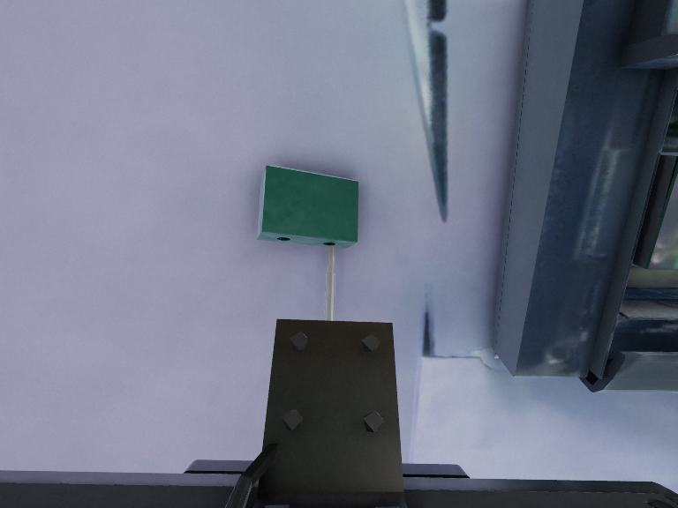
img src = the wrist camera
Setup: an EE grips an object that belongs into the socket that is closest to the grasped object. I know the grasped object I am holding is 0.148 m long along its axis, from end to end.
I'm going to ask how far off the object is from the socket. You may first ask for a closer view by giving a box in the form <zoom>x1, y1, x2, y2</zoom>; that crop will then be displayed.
<zoom>270, 230, 370, 330</zoom>
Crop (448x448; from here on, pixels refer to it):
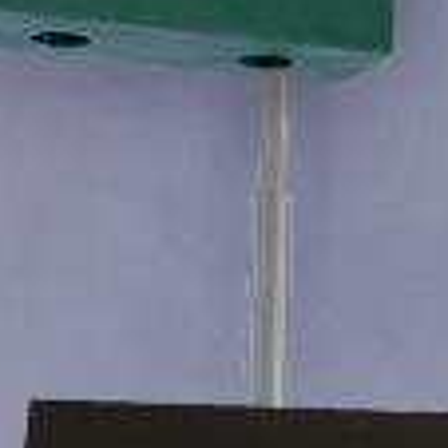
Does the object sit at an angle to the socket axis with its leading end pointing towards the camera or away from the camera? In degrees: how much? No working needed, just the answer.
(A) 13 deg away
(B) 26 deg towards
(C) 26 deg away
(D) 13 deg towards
A
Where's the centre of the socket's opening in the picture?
(265, 61)
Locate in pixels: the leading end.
(276, 74)
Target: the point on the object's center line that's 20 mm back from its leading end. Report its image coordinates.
(271, 233)
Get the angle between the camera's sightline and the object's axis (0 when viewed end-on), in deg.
64
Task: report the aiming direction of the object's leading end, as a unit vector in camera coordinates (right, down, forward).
[0.02, -0.91, 0.42]
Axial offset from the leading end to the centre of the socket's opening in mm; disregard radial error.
1.0 mm
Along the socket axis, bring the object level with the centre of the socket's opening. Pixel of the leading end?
(276, 66)
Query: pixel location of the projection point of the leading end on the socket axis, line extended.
(265, 69)
